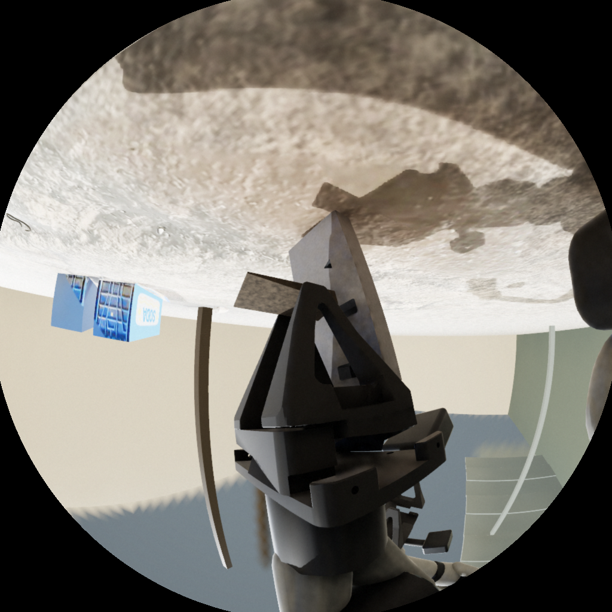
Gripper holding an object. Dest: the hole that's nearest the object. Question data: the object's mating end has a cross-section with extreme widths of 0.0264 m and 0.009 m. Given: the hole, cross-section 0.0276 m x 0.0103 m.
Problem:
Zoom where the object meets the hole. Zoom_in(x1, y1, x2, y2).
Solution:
zoom_in(210, 220, 420, 430)
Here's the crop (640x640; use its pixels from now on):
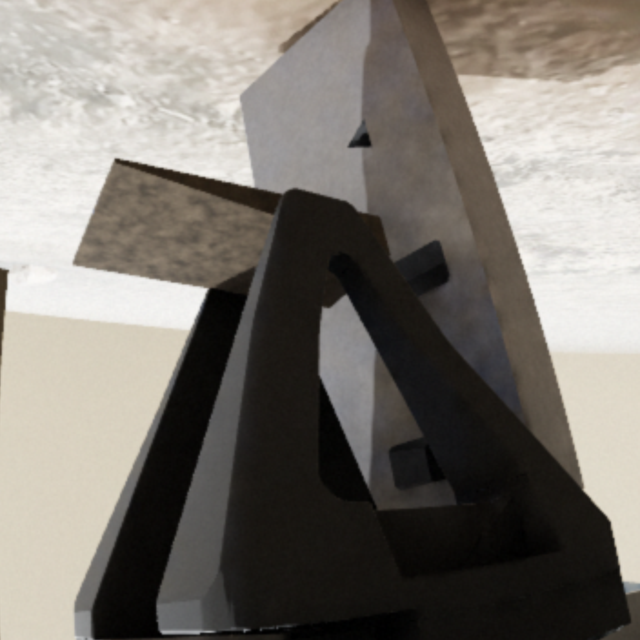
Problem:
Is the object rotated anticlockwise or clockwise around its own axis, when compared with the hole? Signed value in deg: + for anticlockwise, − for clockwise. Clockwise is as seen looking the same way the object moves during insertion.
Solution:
4
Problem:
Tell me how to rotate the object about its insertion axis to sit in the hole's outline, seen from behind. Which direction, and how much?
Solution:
Clockwise, 4 degrees
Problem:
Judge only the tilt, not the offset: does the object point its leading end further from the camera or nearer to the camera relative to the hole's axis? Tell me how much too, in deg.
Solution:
nearer, 13 deg
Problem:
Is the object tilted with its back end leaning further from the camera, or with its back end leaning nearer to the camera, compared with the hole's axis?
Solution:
further
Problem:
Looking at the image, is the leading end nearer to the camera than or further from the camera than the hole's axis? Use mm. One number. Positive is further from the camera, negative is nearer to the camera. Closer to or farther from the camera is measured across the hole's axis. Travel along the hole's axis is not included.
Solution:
0.5
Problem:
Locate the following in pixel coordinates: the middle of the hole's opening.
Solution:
[398, 283]
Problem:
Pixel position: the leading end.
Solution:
[355, 264]
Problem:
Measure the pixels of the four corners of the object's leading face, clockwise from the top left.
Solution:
[324, 273], [383, 217], [391, 254], [329, 308]
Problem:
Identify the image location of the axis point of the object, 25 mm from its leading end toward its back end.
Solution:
[249, 245]
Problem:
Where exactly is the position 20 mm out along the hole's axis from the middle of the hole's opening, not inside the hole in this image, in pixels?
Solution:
[336, 272]
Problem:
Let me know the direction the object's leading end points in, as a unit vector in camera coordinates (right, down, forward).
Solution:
[0.88, 0.15, 0.46]
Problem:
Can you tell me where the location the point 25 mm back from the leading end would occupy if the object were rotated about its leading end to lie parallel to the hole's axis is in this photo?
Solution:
[263, 247]
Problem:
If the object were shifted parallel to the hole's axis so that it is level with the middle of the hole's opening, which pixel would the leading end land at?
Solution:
[398, 273]
